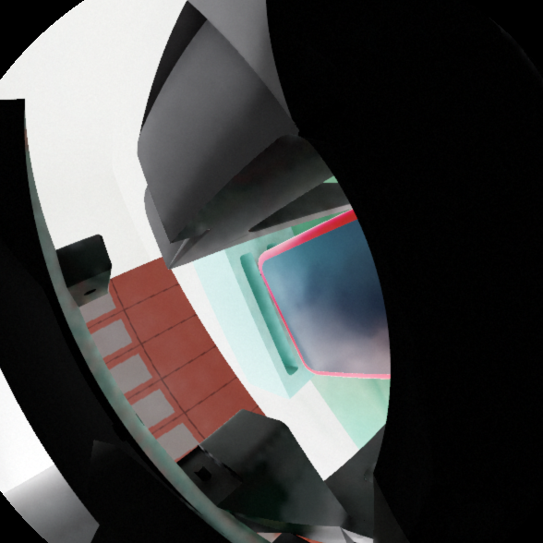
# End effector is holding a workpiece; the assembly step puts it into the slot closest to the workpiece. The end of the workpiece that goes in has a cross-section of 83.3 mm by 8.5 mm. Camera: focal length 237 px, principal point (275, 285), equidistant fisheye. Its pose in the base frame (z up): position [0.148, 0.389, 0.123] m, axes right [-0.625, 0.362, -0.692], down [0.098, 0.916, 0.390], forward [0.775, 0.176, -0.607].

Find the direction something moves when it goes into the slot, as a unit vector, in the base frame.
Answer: [1.00, 0.00, 0.00]

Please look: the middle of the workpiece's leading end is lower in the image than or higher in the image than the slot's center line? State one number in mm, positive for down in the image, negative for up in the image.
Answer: -0.6

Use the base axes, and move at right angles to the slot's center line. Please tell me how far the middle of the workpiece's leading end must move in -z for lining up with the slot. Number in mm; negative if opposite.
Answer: -6.6

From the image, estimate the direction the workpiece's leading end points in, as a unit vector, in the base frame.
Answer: [1.00, 0.09, 0.04]

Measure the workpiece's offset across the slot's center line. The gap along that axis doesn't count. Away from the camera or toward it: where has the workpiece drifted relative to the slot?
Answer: Away from it

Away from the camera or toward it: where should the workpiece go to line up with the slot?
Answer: Toward it

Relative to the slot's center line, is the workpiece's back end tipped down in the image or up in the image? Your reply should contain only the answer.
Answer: up

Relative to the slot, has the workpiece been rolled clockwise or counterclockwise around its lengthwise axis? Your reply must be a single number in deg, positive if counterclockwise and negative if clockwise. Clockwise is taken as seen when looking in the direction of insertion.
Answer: 0

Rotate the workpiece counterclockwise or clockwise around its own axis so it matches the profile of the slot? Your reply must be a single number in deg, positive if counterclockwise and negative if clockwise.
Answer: 0

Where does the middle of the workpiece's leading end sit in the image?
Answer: (285, 317)

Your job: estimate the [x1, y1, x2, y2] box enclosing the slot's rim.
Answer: [242, 253, 296, 374]

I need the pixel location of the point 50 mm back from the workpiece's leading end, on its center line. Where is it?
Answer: (353, 307)

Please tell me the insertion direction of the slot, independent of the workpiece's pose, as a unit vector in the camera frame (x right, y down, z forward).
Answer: [-0.62, 0.10, 0.77]

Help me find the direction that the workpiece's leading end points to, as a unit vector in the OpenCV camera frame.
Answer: [-0.62, 0.19, 0.76]

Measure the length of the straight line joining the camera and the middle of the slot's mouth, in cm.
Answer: 14.6 cm

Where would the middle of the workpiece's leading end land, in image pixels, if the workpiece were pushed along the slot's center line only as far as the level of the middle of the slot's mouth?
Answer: (280, 317)

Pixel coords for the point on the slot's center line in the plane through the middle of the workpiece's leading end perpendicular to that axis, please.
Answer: (276, 318)
